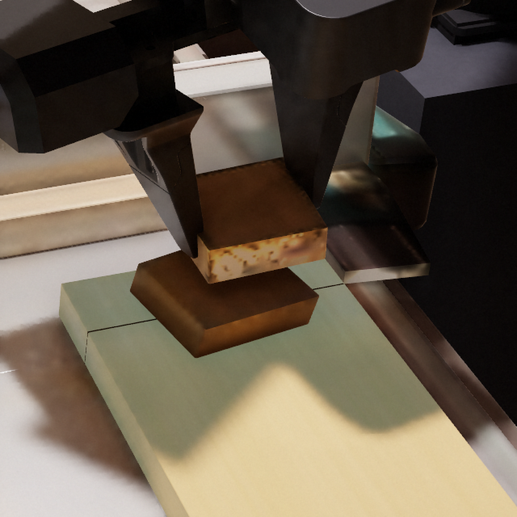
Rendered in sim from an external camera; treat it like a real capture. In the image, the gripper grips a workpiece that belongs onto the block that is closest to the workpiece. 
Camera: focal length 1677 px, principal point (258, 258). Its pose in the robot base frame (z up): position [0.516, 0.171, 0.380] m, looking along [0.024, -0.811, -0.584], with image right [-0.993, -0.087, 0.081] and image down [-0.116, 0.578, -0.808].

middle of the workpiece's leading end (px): (244, 237)
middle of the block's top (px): (228, 278)
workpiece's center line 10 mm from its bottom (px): (244, 214)
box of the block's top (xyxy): [136, 226, 320, 335]
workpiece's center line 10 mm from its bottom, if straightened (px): (246, 213)
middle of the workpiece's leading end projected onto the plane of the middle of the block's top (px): (243, 254)
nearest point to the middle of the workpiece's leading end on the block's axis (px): (229, 261)

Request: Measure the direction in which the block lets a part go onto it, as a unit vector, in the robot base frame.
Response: [0.00, 0.00, -1.00]

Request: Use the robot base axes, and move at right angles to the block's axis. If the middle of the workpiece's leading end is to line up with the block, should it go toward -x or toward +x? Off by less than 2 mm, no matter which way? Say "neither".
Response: +x

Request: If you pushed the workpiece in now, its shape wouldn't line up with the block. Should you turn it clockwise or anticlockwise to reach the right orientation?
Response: Turn it anticlockwise.

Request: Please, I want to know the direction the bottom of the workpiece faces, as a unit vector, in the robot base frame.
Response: [-0.07, -0.02, -1.00]

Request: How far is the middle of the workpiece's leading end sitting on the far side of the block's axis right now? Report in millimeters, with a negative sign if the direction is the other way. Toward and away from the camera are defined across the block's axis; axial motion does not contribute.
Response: 15.4

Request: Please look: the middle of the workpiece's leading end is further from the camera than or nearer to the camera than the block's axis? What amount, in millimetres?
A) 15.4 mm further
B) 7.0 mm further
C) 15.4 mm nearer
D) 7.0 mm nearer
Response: A

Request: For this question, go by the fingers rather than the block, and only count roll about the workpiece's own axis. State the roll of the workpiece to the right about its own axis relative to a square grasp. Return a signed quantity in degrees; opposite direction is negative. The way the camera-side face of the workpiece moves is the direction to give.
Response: -15

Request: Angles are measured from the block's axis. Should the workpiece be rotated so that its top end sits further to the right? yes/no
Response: yes

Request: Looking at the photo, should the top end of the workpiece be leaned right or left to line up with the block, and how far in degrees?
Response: Right, 4°

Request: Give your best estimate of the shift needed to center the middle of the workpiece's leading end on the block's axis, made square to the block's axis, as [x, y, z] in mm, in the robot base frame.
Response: [3.7, 15.6, 0.0]
